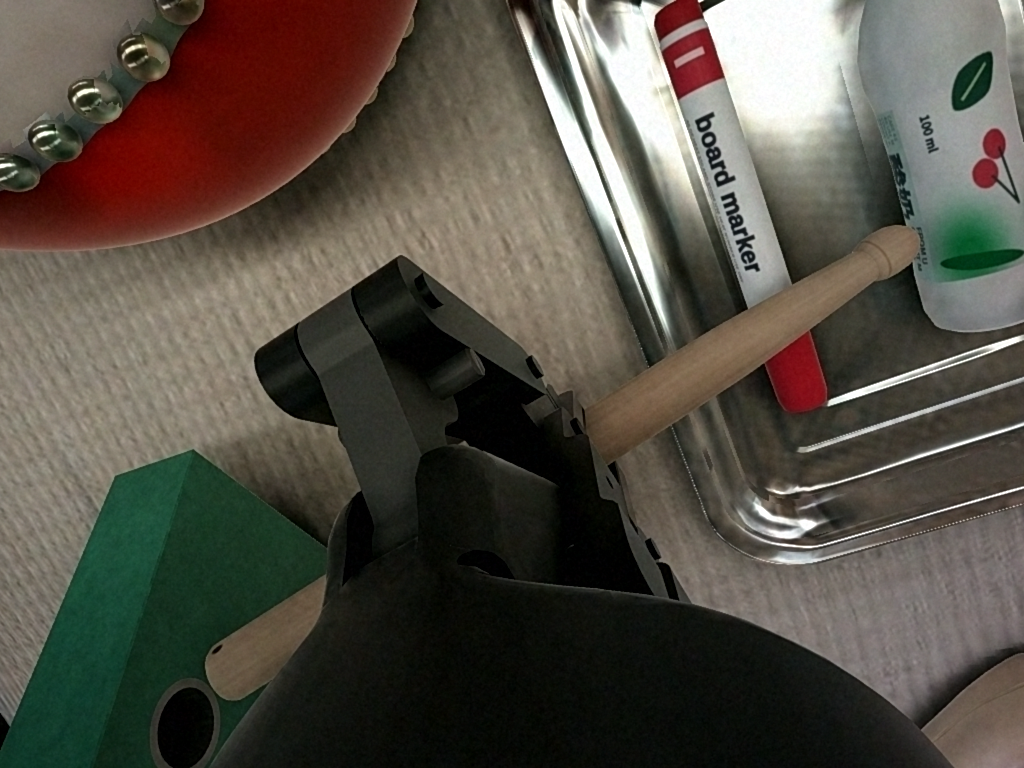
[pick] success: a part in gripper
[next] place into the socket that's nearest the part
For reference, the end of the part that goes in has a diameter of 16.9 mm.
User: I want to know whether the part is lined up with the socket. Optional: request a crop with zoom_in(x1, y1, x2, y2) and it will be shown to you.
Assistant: zoom_in(20, 418, 370, 768)
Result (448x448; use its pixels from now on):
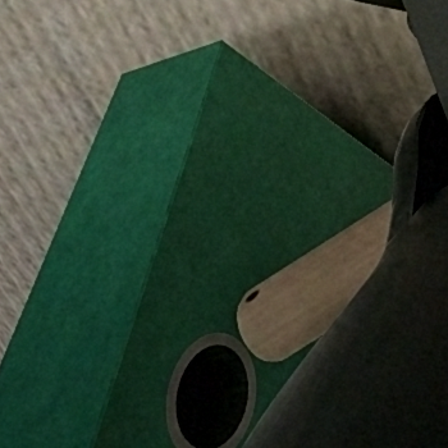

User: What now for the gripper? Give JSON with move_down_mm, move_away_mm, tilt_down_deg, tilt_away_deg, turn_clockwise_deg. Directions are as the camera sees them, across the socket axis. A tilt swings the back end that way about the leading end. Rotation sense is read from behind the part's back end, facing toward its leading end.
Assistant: {"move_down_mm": 11.6, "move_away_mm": 8.2, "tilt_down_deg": 18, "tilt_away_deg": -6, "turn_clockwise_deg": 0}

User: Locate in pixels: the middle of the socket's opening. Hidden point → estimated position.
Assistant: (214, 395)

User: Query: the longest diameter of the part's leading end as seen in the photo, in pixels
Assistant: 75

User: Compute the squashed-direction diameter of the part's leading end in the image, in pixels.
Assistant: 46

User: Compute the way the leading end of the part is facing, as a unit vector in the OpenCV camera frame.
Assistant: [-0.84, 0.54, -0.01]

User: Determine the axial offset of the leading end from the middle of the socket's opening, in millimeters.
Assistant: 20.6

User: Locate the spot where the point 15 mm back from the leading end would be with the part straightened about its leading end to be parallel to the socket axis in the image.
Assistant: (317, 314)

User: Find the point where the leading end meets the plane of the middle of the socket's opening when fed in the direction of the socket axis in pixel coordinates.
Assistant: (184, 347)

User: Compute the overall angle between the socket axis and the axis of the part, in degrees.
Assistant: 18.9
